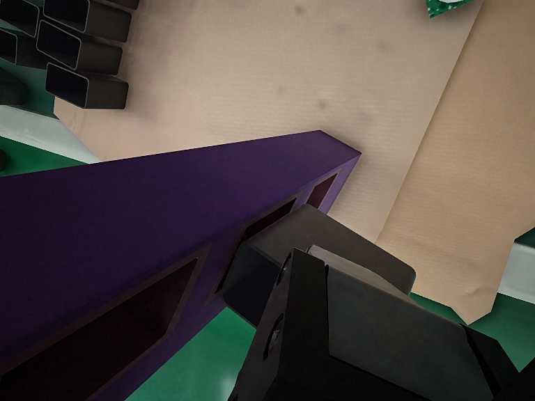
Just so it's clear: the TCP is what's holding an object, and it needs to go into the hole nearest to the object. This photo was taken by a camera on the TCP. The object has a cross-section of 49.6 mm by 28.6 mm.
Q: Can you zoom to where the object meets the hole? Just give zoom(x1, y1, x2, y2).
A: zoom(160, 130, 360, 330)
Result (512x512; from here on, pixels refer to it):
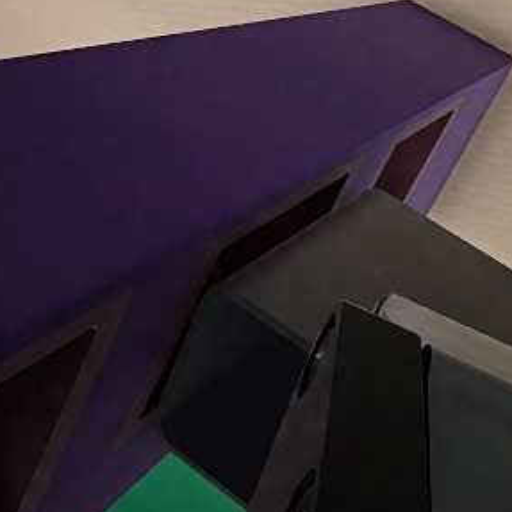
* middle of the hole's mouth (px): (256, 282)
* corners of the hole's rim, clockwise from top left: (220, 250), (351, 171), (280, 305), (137, 422)
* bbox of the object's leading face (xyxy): [146, 182, 365, 428]
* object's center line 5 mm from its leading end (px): (293, 311)
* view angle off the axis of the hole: 78°
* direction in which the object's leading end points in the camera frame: [-0.80, -0.51, 0.31]
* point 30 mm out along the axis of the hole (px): (415, 389)
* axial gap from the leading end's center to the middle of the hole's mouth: 0.34 cm
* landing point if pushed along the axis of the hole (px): (249, 281)

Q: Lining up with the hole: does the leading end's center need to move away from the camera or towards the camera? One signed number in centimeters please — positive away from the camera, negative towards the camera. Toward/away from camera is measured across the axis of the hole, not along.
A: 0.50

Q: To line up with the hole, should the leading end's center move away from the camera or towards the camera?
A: away

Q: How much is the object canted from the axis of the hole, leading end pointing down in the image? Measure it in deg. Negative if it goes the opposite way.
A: -1

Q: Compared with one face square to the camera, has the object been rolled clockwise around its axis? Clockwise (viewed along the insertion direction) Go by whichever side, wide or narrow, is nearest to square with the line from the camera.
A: no

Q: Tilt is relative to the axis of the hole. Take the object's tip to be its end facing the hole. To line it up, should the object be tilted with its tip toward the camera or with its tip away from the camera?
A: Tilt it 4° with its tip toward the camera.

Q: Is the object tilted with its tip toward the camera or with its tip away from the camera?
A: It's tilted 4° with its tip away from the camera.

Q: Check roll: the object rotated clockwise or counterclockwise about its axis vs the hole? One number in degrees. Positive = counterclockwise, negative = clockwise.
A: 5
